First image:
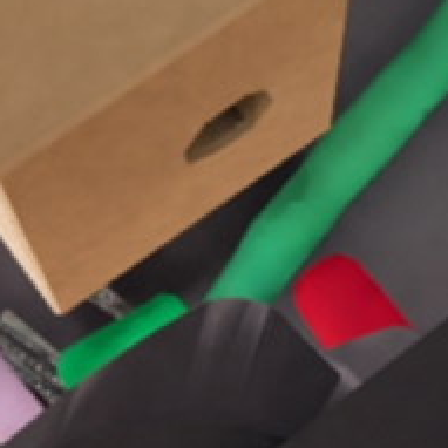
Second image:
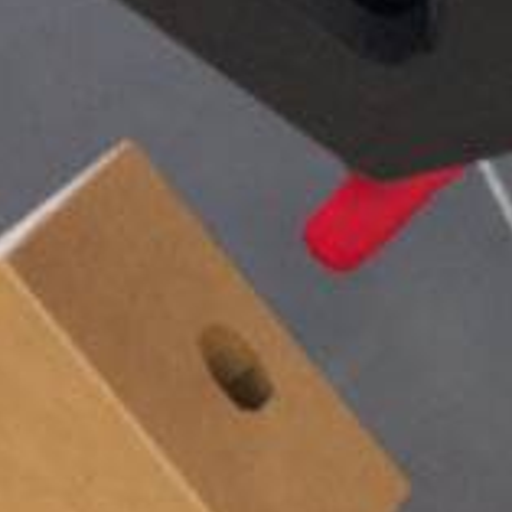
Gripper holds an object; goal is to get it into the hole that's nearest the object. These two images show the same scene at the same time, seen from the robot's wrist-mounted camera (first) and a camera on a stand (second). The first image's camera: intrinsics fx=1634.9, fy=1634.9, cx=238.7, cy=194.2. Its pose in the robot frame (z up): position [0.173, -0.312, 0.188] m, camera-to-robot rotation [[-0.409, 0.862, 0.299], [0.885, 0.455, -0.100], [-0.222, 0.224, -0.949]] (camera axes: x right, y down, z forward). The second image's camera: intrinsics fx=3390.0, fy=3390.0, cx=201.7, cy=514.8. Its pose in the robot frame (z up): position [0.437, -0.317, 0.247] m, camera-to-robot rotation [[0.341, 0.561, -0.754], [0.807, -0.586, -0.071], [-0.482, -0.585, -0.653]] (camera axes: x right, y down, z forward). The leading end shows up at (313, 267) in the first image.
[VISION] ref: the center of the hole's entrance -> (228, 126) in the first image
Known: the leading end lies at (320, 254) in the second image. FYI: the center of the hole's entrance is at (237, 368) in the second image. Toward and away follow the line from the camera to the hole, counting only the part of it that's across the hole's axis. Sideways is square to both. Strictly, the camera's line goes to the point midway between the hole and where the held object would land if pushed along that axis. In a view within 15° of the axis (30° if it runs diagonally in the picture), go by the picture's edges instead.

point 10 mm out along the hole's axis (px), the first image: (302, 221)
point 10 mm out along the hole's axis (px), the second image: (321, 308)
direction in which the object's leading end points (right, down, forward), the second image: [-0.63, 0.54, 0.56]
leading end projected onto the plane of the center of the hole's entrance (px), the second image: (199, 342)
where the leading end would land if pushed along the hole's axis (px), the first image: (203, 125)
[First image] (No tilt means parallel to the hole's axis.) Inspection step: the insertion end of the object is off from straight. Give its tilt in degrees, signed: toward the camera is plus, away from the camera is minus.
-6°
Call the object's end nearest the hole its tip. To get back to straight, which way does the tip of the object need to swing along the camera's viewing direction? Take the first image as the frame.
Toward the camera
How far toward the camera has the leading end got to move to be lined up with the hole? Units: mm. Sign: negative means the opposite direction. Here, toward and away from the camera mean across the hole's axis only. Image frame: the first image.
-4.5
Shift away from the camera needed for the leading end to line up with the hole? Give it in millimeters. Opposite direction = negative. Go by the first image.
4.5
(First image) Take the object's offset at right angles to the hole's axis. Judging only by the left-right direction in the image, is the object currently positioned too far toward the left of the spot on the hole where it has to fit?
Yes
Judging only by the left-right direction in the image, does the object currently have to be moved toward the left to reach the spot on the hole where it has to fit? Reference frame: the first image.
No
